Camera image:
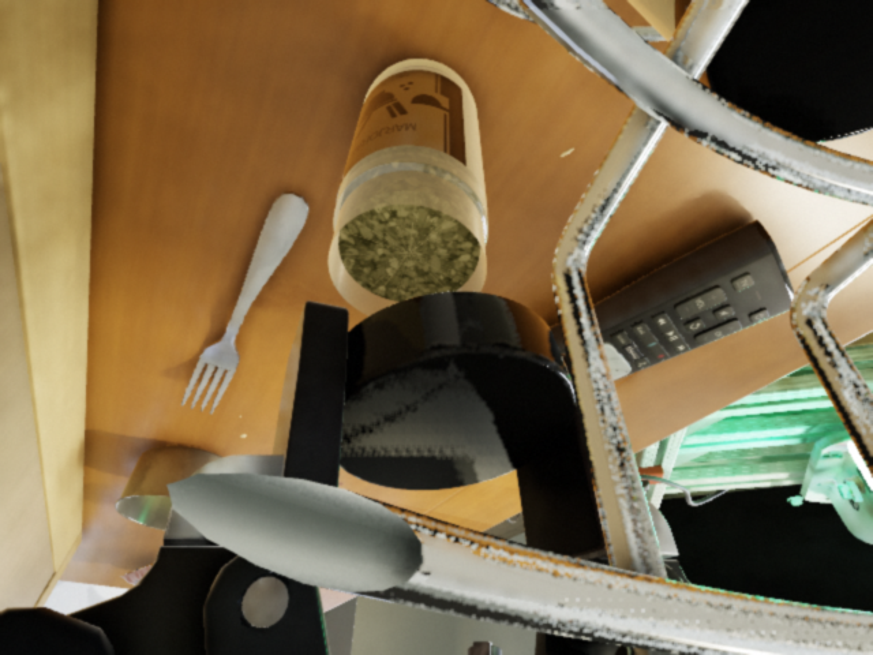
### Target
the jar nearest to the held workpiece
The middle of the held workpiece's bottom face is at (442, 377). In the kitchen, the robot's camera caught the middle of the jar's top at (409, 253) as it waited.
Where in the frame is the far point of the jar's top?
(408, 303)
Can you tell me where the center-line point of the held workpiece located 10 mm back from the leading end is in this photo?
(451, 420)
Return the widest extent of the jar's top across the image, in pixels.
142
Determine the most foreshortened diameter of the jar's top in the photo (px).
111
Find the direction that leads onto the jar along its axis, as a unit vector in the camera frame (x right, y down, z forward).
[0.01, -0.74, 0.67]
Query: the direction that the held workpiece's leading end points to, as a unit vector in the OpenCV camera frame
[-0.14, -0.71, 0.69]
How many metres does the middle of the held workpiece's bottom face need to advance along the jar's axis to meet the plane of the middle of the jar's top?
0.0418 m
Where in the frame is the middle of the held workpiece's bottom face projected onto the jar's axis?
(398, 385)
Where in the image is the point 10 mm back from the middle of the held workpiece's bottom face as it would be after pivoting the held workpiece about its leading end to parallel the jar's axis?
(442, 422)
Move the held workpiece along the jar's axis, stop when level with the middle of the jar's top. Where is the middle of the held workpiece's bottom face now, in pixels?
(443, 244)
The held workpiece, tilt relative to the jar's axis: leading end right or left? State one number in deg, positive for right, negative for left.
-8
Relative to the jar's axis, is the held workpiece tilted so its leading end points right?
no
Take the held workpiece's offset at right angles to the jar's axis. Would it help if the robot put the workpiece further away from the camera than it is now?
Yes
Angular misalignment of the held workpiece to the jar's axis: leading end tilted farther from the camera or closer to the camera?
farther
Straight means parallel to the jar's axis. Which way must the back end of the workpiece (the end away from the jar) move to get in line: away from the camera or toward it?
Away from the camera
